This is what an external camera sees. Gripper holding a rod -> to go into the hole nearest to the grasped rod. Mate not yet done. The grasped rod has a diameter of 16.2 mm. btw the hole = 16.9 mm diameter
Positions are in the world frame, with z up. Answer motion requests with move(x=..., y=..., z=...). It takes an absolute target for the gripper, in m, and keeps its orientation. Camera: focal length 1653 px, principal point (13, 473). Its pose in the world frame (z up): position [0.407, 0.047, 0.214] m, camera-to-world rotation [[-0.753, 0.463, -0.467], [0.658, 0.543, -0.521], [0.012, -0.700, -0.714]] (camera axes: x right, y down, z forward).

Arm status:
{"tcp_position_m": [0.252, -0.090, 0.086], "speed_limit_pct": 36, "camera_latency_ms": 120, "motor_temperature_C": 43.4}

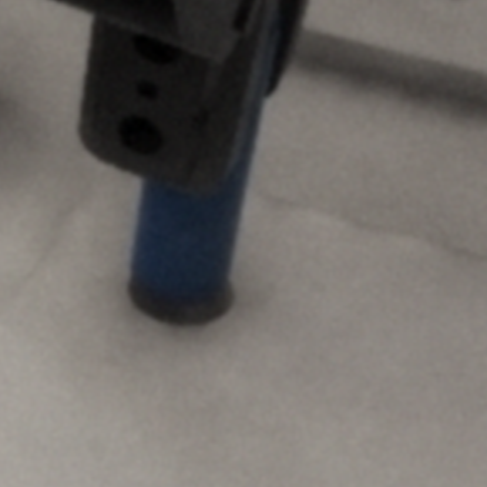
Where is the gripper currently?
[0.252, -0.090, 0.086]
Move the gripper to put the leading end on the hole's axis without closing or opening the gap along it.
move(x=0.252, y=-0.089, z=0.086)
